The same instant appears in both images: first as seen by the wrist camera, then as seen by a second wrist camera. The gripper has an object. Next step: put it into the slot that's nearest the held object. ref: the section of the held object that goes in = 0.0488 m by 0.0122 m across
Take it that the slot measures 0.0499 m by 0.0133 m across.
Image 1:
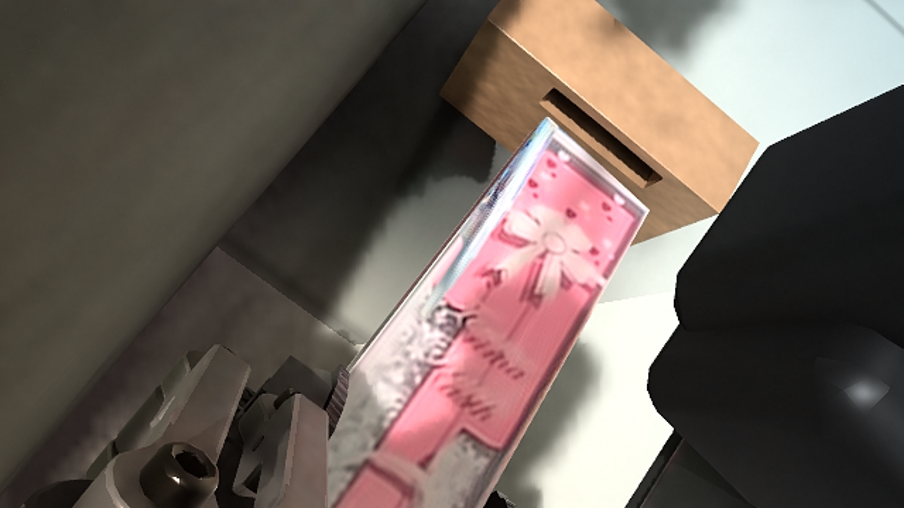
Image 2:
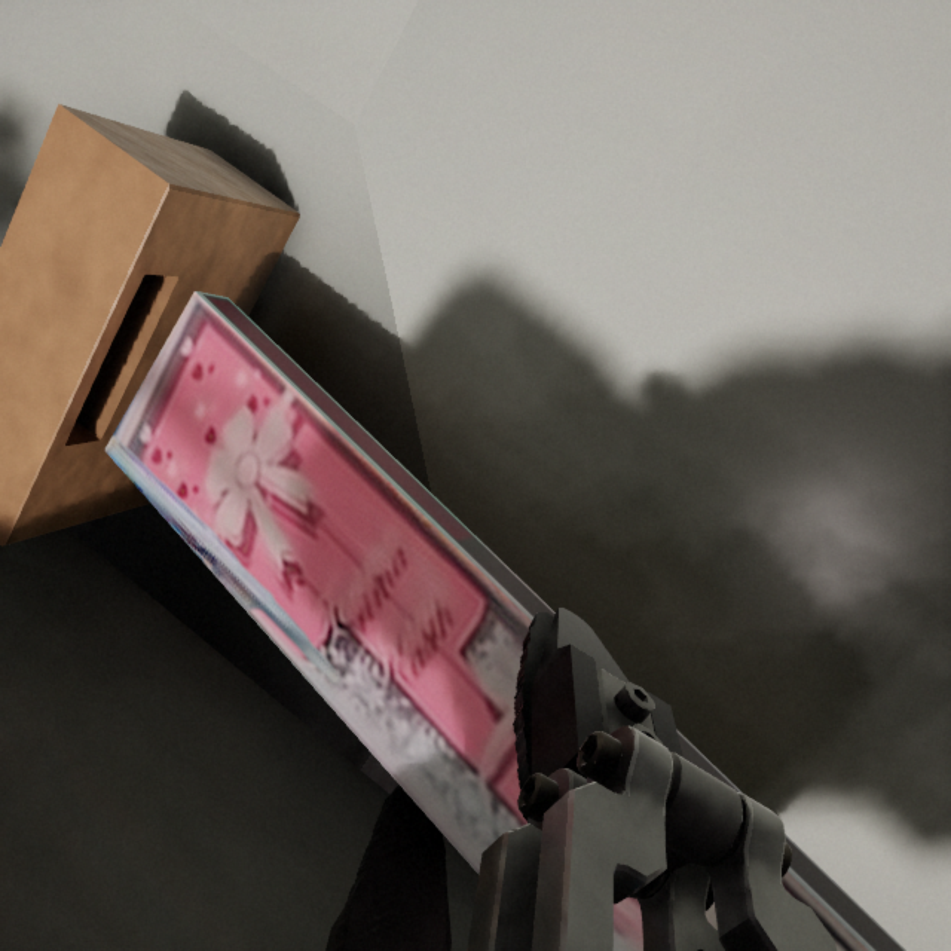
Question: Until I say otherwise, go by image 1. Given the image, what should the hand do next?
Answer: Tilt the object's back end 10.6° to the far side, pivoting on its leading end. Move the object 2.8 mm left and 3.4 mm to the near side. Then slide it straight in.

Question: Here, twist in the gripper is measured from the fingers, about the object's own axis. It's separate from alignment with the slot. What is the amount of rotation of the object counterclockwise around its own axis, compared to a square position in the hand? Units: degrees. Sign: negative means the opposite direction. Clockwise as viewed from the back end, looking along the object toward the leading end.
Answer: -1.7
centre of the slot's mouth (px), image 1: x=600, y=140
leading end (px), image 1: x=590, y=170
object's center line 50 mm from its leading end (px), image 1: x=523, y=270
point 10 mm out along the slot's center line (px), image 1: x=586, y=160
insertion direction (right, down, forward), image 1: [0.54, -0.77, 0.33]
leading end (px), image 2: x=164, y=374
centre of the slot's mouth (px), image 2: x=121, y=362
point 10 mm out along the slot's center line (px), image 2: x=150, y=385
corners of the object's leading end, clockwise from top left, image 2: x=193, y=289, x=228, y=296, x=139, y=449, x=102, y=450
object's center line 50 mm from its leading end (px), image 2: x=291, y=506
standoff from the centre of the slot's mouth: 10.5 mm
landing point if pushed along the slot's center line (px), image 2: x=134, y=350
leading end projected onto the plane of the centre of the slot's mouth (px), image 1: x=603, y=148
